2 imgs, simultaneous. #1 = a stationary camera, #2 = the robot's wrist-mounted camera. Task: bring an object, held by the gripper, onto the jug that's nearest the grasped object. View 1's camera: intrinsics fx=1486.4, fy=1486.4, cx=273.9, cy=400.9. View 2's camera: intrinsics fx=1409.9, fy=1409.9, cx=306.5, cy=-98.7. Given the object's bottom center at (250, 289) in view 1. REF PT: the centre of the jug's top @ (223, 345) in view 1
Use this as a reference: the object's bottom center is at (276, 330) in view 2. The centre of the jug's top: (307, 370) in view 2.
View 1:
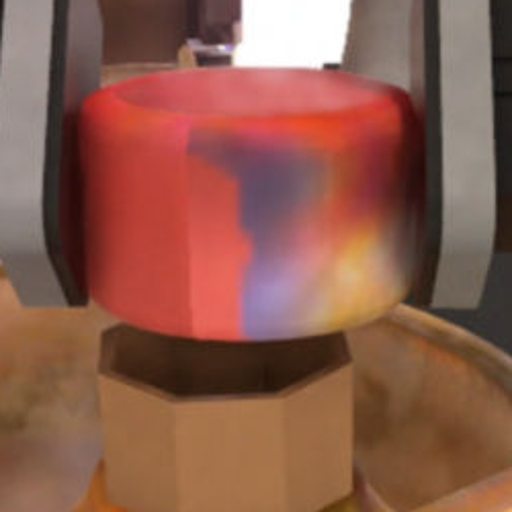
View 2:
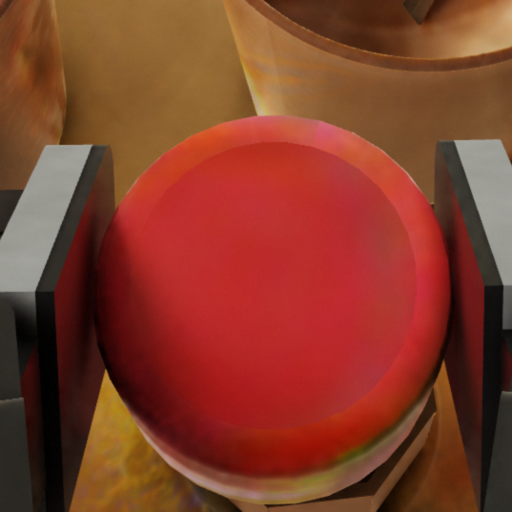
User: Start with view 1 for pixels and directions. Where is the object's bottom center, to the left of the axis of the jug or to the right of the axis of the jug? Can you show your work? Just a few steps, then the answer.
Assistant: Bottom at (250, 289), jug at (223, 345)
Gap along the axis ≈ 7.7 mm
Pushed straight on, it lands at (251, 353)
Its miss has a component of 28.5 px to the right
Scale that way ≈ 8.84 px/mm
Offset = 28.5 / 8.84 = 3.2 mm
Answer: Right
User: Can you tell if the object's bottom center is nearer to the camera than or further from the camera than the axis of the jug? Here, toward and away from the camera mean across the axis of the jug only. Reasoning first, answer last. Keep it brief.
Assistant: View 1: bottom at (250, 289), jug at (223, 345)
View 2: bottom at (276, 330), jug at (307, 370)
Let g be the gap along the axis, d the offset away from view 1's camera, and s the offset to the right in view 1
s ≈ 3.2 mm
In view 1 it looks 6.0 mm out along the axis: 0.91 g + 0.41 d = 6.0
In view 2 it looks 4.2 mm out along the axis: 0.27 g - 0.96 d - 0.08 s = 4.2
Solving: g = 7.7 mm, d = -2.5 mm
Answer: Nearer
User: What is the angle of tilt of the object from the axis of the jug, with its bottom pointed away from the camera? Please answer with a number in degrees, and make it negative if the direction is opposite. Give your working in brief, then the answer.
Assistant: Bottom at (250, 289)
20 mm back along its center line: (247, 108)
If it were straight, that would be at (247, 111)
The difference has a component of 3.7 px further from the camera
At about 2.55 px/mm, that's 3.7 / 2.55 = 1.5 mm
Its back end leans asin(1.5 / 20) = 4° that way, so its bottom points nearer to the camera
Answer: -4
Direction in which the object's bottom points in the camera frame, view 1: [0.01, 0.93, 0.38]
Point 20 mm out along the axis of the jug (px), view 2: (307, 315)
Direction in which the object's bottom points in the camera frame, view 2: [-0.01, 0.50, 0.87]
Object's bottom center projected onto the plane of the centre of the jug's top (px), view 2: (277, 351)
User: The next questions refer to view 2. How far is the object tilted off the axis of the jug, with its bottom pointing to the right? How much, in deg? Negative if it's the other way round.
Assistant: 0
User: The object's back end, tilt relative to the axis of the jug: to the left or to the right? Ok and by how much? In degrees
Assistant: 0 deg
